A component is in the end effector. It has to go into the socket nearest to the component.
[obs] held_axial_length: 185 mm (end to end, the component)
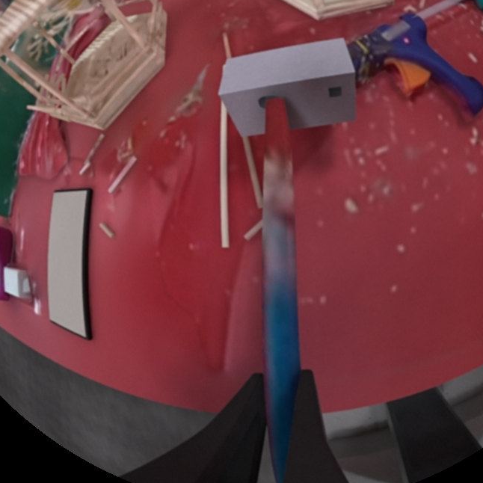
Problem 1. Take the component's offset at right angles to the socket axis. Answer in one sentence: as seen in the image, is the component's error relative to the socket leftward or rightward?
Its error is rightward.
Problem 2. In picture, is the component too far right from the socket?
Yes
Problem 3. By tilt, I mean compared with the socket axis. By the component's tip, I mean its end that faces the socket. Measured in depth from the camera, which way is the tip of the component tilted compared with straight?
Toward the camera
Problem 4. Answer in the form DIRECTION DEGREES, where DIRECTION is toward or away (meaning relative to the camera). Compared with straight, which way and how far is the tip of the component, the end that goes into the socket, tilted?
toward 5
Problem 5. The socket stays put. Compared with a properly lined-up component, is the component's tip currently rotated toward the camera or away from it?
The tip is rotated 5° toward the camera.
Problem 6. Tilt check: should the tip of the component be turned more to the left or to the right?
right
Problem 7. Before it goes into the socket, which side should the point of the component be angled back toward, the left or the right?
It should be angled back toward the right.
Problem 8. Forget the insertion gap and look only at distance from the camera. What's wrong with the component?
Too close to the camera.
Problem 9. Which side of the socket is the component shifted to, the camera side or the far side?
The camera side, 3.7 mm.
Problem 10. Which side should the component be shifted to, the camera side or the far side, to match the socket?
The far side, 3.7 mm.
